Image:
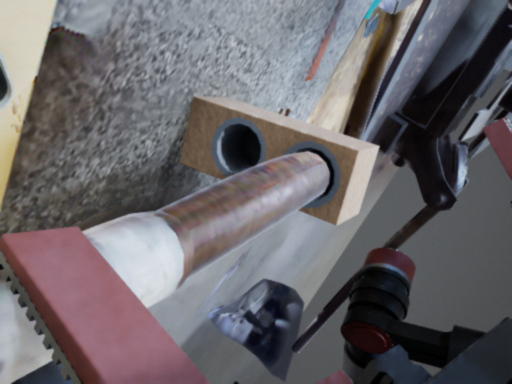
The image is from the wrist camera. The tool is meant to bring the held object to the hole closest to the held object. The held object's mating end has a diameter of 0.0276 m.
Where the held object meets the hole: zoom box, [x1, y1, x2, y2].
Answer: [200, 70, 400, 270]
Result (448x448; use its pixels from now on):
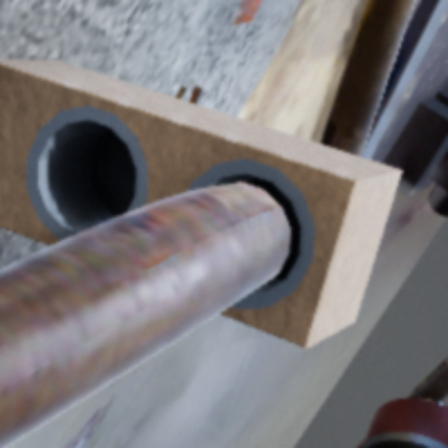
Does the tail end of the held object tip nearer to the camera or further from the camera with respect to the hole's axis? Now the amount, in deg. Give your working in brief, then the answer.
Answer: If it were straight, the held object would be seen about 24° from end-on
It's seen about 24° from end-on
Its tail end leans 24 - 24 = 0°
=> 0°
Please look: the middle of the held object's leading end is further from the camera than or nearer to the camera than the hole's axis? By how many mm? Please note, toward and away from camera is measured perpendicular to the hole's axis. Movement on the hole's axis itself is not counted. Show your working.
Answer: Leading end at (240, 235), hole at (243, 235)
Gap along the axis ≈ 2.3 mm
Pushed straight in, it lands at (244, 234)
Its miss has a component of 0.7 px nearer to the camera
Scale that way ≈ 3.85 px/mm
Offset = 0.7 / 3.85 = 0.2 mm
=> Nearer, 0.2 mm
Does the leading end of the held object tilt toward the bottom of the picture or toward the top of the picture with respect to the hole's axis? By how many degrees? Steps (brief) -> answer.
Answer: Leading end at (240, 235)
50 mm back along its center line: (147, 279)
If it were straight, that would be at (142, 263)
The difference has a component of 17.3 px toward the bottom of the picture
At about 4.97 px/mm, that's 17.3 / 4.97 = 3.5 mm
Its tail end leans asin(3.5 / 50) = 4° that way, so its leading end points toward the top of the picture
=> Up, 4°
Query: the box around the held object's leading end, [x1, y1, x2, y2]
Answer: [191, 182, 290, 288]
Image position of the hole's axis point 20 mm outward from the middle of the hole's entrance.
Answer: (208, 244)
